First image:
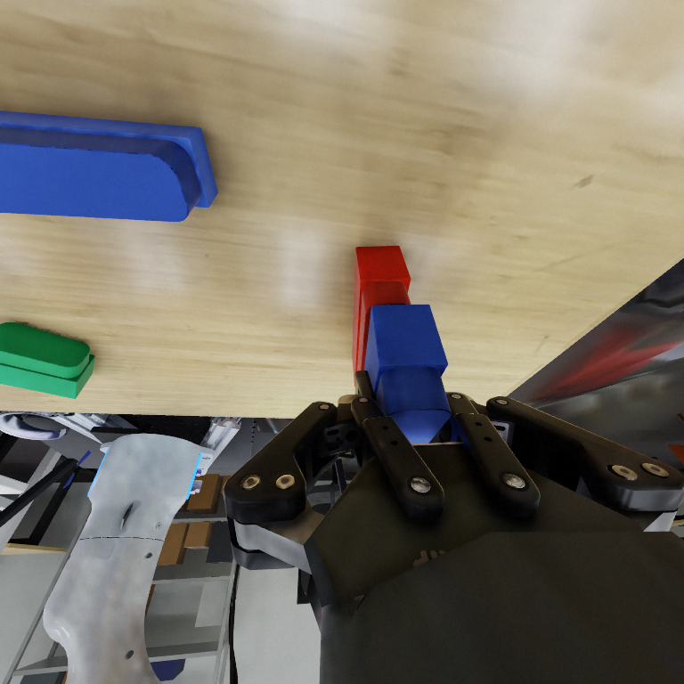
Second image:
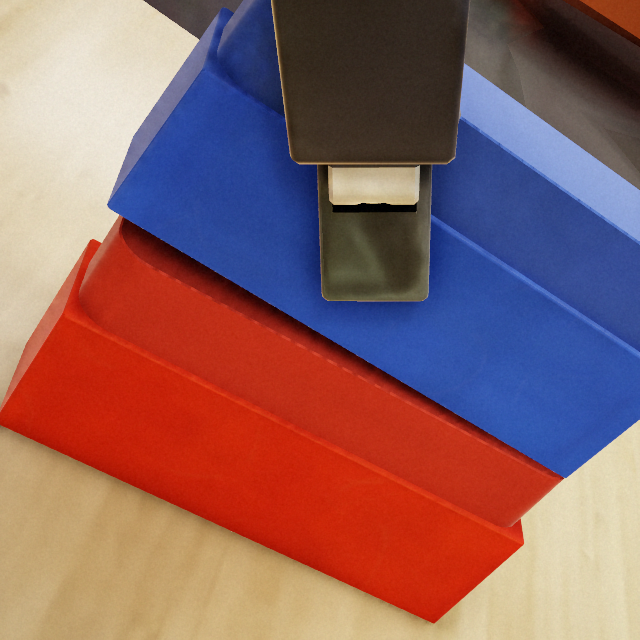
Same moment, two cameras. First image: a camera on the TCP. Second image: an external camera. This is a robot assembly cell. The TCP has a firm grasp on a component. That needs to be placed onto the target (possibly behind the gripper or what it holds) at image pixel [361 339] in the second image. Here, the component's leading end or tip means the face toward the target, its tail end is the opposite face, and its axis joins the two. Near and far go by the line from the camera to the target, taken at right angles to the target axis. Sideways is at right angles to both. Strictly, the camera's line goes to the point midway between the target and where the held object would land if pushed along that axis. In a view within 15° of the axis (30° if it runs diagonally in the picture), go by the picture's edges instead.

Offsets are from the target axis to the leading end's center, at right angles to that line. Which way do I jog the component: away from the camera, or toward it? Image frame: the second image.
toward
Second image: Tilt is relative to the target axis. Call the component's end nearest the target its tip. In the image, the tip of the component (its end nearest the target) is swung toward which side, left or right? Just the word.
left
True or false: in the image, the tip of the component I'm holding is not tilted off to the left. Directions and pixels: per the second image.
False
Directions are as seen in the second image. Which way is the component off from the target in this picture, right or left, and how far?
Left, 5 mm
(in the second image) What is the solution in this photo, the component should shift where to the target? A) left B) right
B
